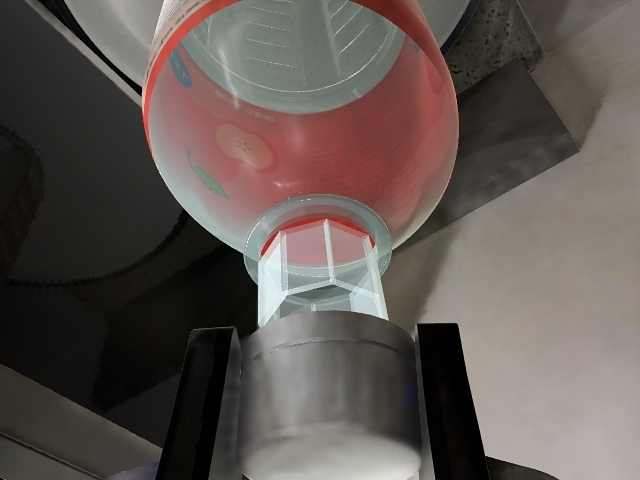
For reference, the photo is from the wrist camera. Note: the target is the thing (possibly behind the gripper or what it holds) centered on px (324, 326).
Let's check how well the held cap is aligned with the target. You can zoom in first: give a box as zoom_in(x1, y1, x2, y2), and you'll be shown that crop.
zoom_in(190, 110, 560, 480)
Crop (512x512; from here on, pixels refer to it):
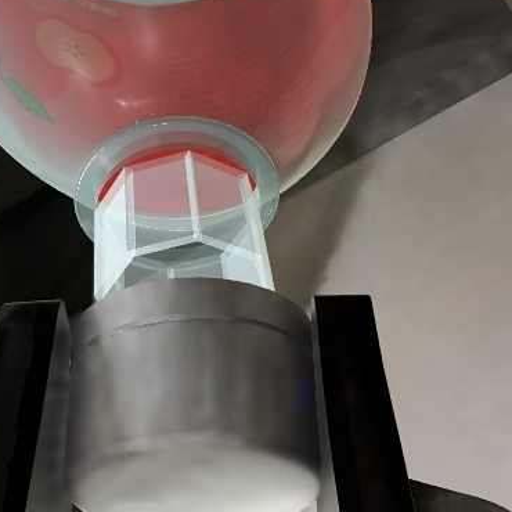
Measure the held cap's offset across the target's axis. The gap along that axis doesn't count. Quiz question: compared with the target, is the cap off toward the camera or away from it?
Toward it
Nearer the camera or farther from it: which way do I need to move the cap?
Farther from it.
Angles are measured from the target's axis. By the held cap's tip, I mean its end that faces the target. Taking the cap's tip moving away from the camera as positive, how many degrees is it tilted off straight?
-9°
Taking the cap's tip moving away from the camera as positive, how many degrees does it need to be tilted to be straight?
9°
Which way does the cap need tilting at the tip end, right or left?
Left
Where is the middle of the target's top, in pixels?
(186, 299)
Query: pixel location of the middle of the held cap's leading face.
(192, 339)
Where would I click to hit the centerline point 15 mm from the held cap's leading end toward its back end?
(194, 452)
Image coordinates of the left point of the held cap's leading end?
(73, 344)
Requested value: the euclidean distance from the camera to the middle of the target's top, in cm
12.2 cm
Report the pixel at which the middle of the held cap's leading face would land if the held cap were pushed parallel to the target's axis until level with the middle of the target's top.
(187, 283)
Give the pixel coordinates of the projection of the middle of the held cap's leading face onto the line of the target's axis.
(191, 355)
